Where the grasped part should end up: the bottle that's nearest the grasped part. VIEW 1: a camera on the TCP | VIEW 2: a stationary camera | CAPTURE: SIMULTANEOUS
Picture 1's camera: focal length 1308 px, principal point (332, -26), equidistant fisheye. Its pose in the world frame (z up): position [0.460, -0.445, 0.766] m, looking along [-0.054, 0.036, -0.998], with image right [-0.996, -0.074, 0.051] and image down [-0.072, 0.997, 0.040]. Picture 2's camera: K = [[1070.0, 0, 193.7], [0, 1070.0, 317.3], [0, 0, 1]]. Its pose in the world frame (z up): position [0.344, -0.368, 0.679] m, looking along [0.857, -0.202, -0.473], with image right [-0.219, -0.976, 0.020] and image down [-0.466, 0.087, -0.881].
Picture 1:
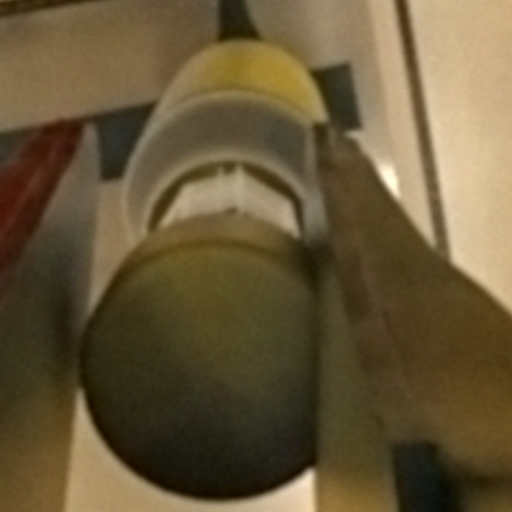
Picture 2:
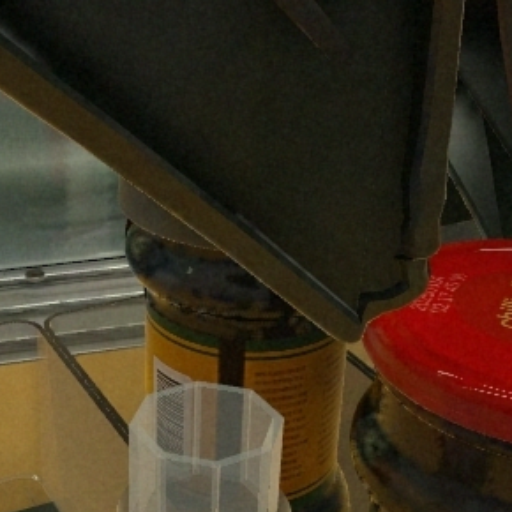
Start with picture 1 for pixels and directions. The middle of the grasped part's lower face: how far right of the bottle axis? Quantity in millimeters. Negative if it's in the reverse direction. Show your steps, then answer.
Leading end at (222, 331), bottle at (227, 271)
Gap along the axis ≈ 31.2 mm
Pushed straight on, it lands at (229, 259)
Its miss has a component of 1.6 px right
Scale that way ≈ 7.53 px/mm
Offset = 1.6 / 7.53 = 0.2 mm
=> +0.2
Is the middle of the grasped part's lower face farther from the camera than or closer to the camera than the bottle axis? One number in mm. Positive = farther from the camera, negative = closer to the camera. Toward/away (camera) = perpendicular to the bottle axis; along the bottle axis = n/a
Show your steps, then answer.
Picture 1: leading end at (222, 331), bottle at (227, 271)
Picture 2: leading end at (227, 209), bottle at (207, 421)
Let g be the gap along the axis, d the offset away from picture 1's camera, and s the offset to the right in picture 1
s ≈ 0.2 mm
In picture 1 it looks 6.7 mm out along the axis: 0.27 g + 0.96 d = 6.7
In picture 2 it looks 26.0 mm out along the axis: 0.83 g - 0.12 d - 0.54 s = 26.0
Solving: g = 31.2 mm, d = -1.8 mm
=> -1.8
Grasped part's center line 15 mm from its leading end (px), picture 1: (218, 367)
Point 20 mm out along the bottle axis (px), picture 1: (222, 315)
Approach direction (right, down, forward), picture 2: [-0.02, 0.88, 0.47]
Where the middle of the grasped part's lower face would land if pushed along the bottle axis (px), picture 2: (219, 421)
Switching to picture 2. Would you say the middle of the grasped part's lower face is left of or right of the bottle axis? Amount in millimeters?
Right, 1.7 mm
